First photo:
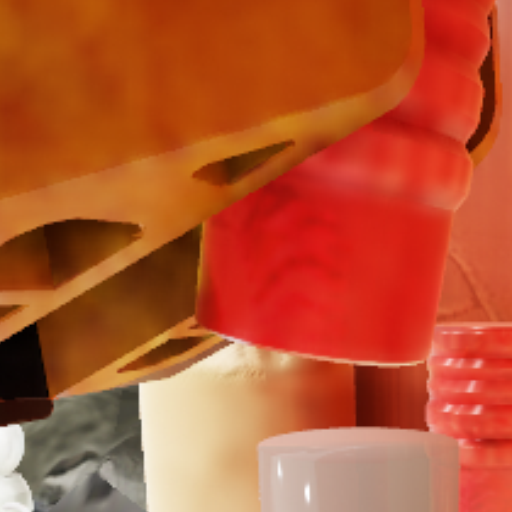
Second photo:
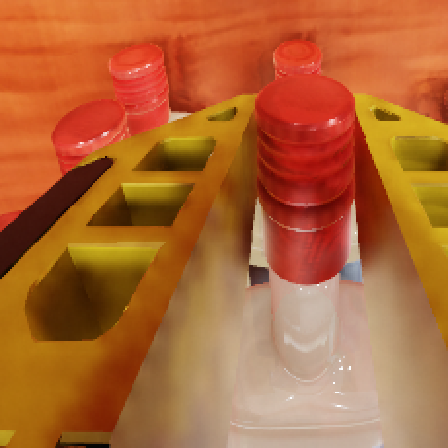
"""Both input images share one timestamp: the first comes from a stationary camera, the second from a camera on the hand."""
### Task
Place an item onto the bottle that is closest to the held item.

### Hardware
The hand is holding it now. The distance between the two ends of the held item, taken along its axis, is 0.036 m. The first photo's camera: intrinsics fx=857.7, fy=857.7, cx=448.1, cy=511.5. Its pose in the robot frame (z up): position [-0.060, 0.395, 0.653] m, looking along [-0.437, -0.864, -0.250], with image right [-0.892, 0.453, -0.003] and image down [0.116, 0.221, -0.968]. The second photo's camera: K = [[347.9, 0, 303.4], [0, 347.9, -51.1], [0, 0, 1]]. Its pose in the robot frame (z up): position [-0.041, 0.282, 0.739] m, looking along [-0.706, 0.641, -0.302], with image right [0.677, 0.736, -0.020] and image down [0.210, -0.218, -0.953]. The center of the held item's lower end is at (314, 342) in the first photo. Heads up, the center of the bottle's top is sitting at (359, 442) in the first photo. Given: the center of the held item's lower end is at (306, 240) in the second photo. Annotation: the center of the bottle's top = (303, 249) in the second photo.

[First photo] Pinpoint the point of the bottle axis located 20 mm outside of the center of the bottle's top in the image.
(352, 212)

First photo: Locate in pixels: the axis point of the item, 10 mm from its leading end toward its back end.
(329, 226)

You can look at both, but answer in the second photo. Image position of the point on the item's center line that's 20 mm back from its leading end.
(305, 162)

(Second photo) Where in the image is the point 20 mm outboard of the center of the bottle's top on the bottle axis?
(302, 191)

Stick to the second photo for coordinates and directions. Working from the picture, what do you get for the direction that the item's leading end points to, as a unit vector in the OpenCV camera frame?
[0.01, 0.99, 0.12]

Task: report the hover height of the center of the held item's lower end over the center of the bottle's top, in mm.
9

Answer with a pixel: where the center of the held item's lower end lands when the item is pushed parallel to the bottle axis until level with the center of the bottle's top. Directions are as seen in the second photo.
(307, 266)

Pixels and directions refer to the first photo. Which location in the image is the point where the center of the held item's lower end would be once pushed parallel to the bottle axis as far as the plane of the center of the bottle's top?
(318, 442)

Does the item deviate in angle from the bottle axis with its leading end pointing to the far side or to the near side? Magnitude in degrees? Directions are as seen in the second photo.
11° to the near side

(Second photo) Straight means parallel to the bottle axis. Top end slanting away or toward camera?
away

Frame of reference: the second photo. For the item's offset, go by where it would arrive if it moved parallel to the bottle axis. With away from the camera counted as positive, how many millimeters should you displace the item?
4 mm

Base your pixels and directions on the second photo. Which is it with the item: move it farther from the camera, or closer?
Move it farther from the camera, 4 mm.

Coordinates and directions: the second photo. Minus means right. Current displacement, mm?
-1 mm

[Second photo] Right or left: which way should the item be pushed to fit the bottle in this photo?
It should be pushed to the left.
